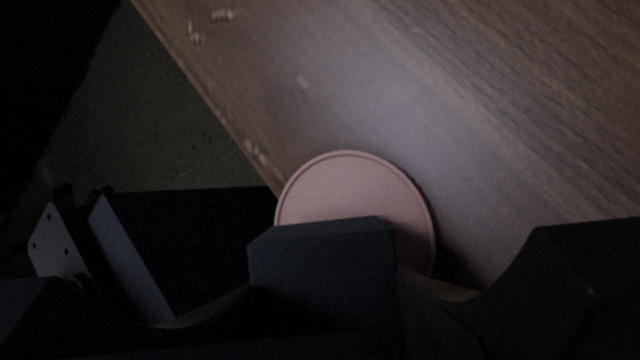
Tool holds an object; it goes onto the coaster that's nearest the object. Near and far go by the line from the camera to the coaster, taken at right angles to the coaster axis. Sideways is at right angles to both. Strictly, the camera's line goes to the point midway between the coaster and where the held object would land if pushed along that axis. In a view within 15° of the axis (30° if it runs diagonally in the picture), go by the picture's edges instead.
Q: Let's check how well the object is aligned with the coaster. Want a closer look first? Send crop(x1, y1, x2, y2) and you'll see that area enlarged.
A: crop(120, 0, 480, 360)
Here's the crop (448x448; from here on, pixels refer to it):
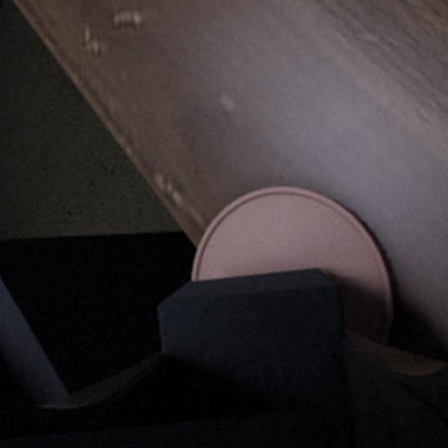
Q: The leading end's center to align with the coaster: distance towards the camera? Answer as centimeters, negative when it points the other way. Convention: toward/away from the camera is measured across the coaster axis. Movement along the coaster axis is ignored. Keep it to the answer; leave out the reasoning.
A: 0.83
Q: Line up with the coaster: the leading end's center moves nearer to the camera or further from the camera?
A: nearer
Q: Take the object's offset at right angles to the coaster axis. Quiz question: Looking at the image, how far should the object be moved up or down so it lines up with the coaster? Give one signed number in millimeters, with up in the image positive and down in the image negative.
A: +12.6 mm
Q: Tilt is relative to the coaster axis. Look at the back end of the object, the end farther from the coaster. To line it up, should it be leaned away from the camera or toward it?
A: Away
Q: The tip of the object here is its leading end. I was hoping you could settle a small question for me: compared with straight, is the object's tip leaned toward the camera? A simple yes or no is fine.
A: No
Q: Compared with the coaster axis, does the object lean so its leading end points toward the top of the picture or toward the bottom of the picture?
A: up
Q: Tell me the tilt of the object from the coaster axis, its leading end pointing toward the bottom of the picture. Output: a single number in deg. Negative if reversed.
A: -10.9
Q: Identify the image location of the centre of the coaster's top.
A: (280,295)
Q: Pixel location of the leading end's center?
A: (260,338)
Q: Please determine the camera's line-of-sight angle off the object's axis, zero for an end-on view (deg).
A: 14.4
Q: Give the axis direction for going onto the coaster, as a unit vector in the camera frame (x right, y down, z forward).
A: [0.48, -0.02, 0.87]
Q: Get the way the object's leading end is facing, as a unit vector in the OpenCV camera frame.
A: [0.04, 0.00, 1.00]
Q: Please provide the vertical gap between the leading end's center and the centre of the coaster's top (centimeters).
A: 1.60
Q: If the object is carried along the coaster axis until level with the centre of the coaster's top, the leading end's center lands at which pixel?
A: (277,329)
